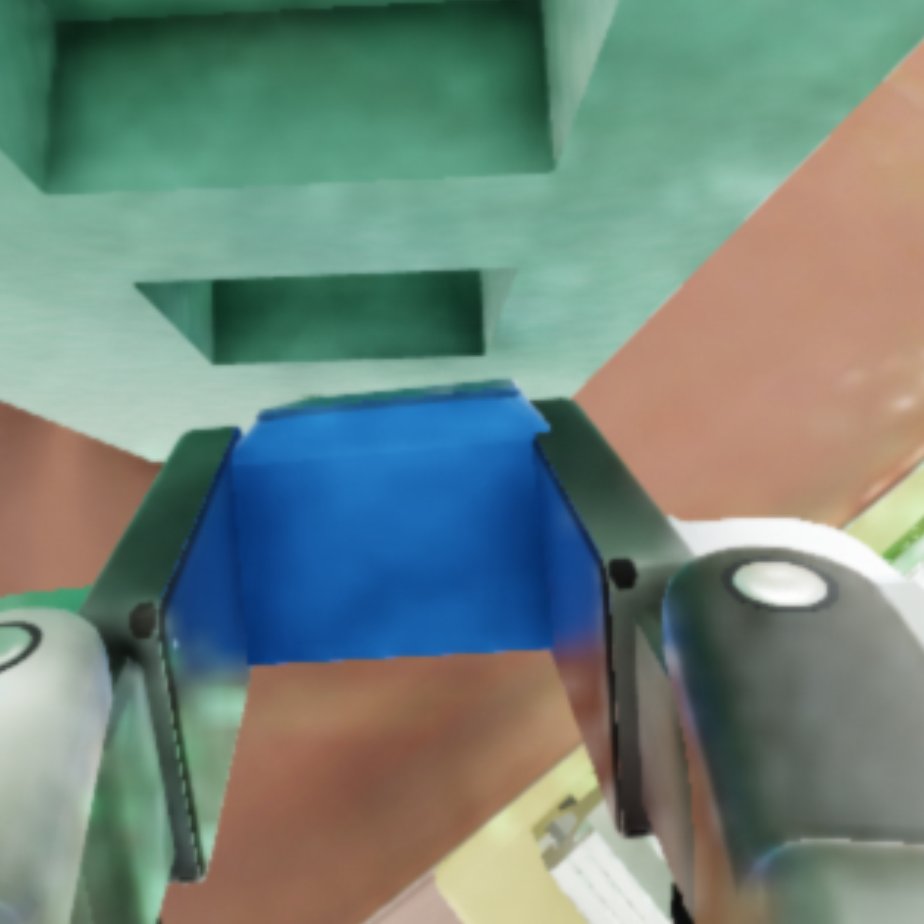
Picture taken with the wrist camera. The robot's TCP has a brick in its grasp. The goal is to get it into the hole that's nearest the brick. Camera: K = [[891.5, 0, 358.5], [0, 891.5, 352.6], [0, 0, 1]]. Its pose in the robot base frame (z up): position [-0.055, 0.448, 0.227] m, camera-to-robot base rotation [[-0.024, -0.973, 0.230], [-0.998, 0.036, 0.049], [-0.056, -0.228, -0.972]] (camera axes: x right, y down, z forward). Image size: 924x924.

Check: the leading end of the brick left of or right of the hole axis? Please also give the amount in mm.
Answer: right, 6.4 mm

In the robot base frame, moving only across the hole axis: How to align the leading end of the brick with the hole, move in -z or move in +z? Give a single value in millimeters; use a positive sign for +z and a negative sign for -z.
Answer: -1.8

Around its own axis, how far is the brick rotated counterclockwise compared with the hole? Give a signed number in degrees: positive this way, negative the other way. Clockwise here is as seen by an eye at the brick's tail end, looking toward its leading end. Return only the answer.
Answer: 6

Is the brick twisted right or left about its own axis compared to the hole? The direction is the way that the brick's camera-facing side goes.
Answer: left

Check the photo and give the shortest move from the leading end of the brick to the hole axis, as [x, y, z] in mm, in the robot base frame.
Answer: [0.0, 6.5, -1.8]

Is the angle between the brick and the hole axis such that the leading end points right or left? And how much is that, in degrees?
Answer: left, 4 degrees

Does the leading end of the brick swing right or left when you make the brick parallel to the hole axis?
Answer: right

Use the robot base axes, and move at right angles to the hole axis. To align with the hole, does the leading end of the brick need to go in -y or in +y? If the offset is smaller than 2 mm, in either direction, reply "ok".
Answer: +y

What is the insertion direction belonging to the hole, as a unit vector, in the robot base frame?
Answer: [1.00, 0.00, 0.00]

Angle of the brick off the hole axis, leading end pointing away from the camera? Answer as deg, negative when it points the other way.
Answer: -13

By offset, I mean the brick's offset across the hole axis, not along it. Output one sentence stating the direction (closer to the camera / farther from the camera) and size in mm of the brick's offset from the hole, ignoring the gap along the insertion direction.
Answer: The brick is 2.1 mm closer to the camera.

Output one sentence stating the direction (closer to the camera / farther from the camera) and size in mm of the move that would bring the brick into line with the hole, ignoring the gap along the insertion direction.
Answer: Move it 2.1 mm farther from the camera.

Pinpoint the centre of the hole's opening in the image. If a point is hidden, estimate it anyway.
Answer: x=337, y=325

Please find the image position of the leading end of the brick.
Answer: x=396, y=393

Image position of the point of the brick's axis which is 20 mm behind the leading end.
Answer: x=415, y=574

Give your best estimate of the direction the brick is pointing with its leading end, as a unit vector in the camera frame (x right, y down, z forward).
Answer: [-0.10, -0.99, 0.01]

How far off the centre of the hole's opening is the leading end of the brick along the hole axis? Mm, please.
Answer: 8.5 mm

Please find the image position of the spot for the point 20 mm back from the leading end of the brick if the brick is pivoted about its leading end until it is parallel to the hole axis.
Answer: x=402, y=580

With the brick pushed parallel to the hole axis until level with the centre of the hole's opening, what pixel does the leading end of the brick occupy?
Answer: x=394, y=319

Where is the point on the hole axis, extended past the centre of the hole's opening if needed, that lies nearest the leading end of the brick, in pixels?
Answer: x=339, y=398

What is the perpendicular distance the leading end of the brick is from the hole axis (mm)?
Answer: 6.7 mm
